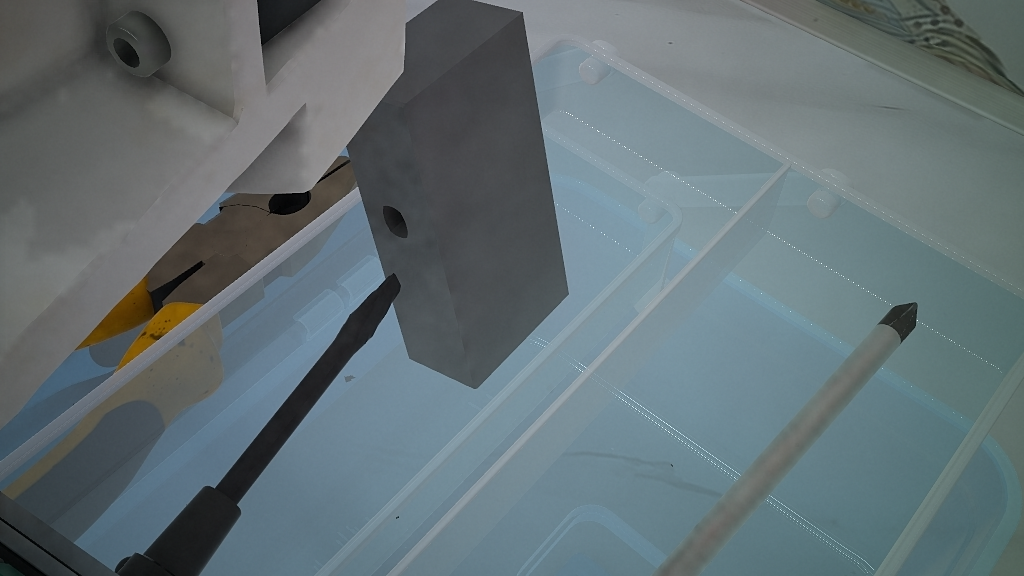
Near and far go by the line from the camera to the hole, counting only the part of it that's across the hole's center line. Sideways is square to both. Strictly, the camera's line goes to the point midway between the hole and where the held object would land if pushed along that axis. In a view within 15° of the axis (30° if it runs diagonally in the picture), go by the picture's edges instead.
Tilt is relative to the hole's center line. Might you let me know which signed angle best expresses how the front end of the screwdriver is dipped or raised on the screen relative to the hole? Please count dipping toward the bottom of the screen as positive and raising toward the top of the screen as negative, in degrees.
-9°
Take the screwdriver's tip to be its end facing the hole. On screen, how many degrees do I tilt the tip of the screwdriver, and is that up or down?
9°, down
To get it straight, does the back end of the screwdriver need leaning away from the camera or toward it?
Toward the camera
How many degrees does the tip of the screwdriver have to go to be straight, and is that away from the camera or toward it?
5°, away from the camera
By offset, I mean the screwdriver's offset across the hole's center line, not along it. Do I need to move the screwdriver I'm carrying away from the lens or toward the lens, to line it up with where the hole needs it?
I need to move it toward the lens.
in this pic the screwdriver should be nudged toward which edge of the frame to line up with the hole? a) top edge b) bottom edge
a
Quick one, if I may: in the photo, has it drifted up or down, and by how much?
Down, 7.9 mm
